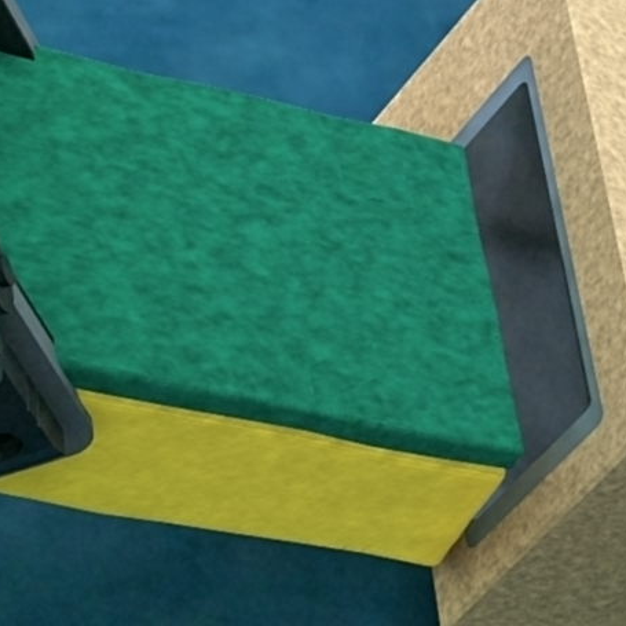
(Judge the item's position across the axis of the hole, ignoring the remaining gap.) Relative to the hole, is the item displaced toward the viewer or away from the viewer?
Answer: Away from the viewer

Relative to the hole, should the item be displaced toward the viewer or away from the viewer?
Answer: Toward the viewer

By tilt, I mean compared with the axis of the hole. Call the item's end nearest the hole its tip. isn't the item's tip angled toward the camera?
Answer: yes

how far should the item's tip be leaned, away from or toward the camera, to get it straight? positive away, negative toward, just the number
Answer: +4°

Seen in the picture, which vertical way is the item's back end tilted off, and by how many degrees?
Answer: Down, 5°

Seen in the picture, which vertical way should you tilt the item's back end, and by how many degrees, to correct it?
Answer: Up, 5°

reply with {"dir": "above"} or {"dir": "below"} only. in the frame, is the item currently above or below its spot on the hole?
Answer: {"dir": "below"}

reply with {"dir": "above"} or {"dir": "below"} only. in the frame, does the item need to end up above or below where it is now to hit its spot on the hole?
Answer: {"dir": "above"}
